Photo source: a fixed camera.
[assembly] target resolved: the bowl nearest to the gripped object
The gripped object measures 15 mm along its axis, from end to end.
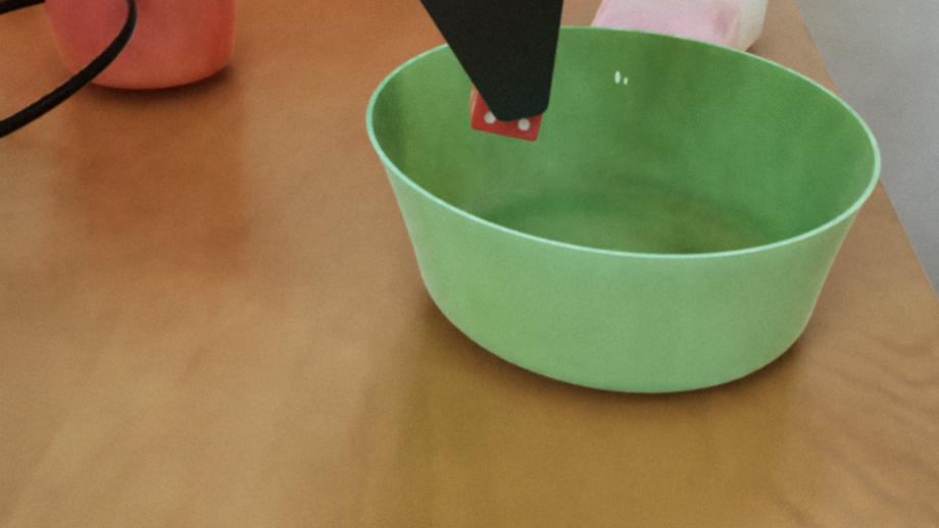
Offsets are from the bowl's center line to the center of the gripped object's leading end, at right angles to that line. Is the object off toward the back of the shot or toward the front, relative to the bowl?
Toward the front
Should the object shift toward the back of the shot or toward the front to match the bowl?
Toward the back
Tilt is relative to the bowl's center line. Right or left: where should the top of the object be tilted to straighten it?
left
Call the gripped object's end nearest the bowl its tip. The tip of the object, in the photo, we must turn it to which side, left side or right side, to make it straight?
right
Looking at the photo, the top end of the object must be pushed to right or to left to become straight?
left
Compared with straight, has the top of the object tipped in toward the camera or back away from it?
It has tipped 5 degrees back away from the camera.
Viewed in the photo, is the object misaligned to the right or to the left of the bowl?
Left
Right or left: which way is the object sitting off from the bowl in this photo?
left
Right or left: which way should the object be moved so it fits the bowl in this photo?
right
